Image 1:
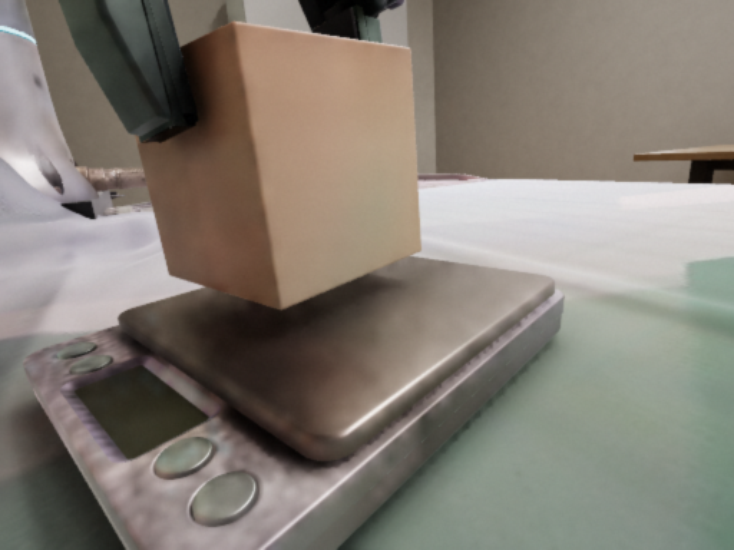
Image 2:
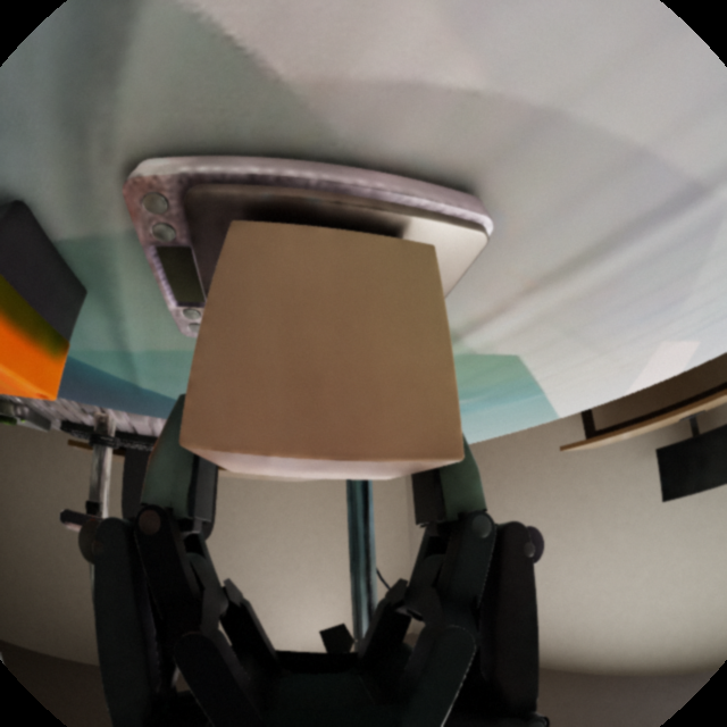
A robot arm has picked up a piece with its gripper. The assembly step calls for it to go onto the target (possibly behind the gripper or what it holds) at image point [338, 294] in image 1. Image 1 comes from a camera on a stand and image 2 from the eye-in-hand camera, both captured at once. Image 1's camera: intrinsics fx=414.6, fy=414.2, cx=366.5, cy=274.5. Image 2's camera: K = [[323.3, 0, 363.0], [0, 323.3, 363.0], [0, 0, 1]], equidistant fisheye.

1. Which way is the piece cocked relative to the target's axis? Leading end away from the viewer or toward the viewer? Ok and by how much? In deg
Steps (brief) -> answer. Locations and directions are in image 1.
If it were straight, the piece would be seen about 76° from end-on
It's seen about 75° from end-on
Its rear end leans 76 - 75 = 1° toward the viewer, so its leading end points away from the viewer
=> away, 1°
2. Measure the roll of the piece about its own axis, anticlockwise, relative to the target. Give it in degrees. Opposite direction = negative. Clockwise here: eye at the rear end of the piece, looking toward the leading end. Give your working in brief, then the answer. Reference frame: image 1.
Across its leading end, its midline runs from (215,291) to (356,243)
Matched to the target, that would run from (214,290) to (358,243)
So it's rolled about 2° anticlockwise
=> 2
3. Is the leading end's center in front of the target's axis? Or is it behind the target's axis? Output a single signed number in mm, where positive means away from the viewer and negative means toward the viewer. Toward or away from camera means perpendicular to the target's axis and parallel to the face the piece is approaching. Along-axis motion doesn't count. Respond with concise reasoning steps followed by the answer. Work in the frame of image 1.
Image 1: leading end at (296,263), target at (338,294)
Image 2: leading end at (324,290), target at (323,298)
Let g be the gap along the axis, d the offset away from image 1's camera, and s the offset to the right in image 1
s ≈ -12.2 mm
In image 1 it looks 11.3 mm out along the axis: 0.95 g + 0.32 d + 0.02 s = 11.3
In image 2 it looks 0.1 mm across the axis (right is positive): 0.72 d + 0.7 s = 0.1
Solving: g = 8.1 mm, d = 12.0 mm
=> 12.0
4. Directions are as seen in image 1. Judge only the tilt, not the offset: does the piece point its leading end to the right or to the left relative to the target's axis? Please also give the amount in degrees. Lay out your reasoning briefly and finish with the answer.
Leading end at (296,263)
50 mm back along its center line: (273,101)
If it were straight, that would be at (277,101)
The difference has a component of 3.2 px to the left
At about 3.43 px/mm, that's 3.2 / 3.43 = 0.9 mm
Its rear end leans asin(0.9 / 50) = 1° that way, so its leading end points to the right
=> right, 1°
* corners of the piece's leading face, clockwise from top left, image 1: (168,276), (304,237), (422,251), (281,312)
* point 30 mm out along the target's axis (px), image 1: (329,197)
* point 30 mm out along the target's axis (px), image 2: (322,367)
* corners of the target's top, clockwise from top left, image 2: (177,191), (497,235), (399,357), (219,346)
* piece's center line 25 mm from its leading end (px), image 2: (320,354)
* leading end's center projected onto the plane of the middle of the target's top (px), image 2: (324,272)
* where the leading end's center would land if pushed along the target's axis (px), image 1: (299,287)
